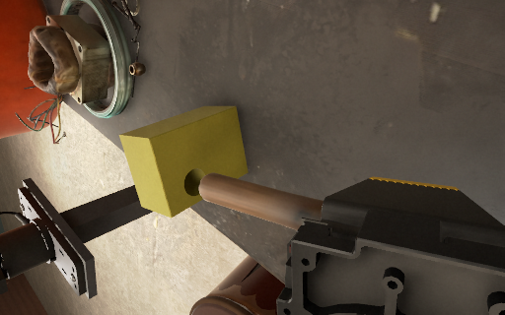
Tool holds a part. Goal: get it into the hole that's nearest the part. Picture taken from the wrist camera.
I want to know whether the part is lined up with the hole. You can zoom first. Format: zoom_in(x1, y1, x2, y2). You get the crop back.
zoom_in(110, 110, 270, 270)
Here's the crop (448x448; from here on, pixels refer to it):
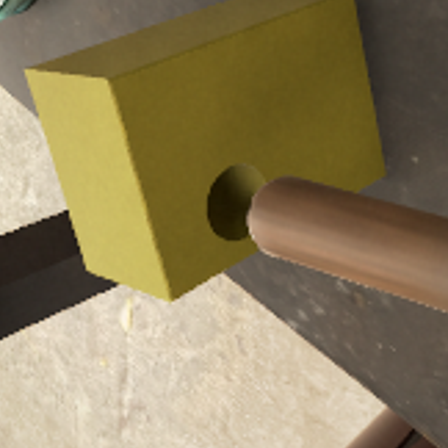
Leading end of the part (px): (269, 211)

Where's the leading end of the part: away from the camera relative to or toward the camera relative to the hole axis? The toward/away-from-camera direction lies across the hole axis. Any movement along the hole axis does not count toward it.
Toward
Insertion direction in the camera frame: [-0.75, -0.10, 0.66]

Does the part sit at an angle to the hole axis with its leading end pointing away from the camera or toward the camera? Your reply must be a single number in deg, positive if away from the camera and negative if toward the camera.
-5

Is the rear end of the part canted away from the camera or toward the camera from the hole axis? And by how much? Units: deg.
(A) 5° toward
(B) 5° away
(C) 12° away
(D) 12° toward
B
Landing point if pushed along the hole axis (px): (223, 200)
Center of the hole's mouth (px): (238, 202)

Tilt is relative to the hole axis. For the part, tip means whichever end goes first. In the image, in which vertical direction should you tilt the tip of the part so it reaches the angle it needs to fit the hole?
Down

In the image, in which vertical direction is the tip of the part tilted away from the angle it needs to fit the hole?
Up
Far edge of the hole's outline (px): (266, 209)
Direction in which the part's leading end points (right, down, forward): [-0.79, -0.16, 0.60]
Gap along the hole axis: 20.0 mm
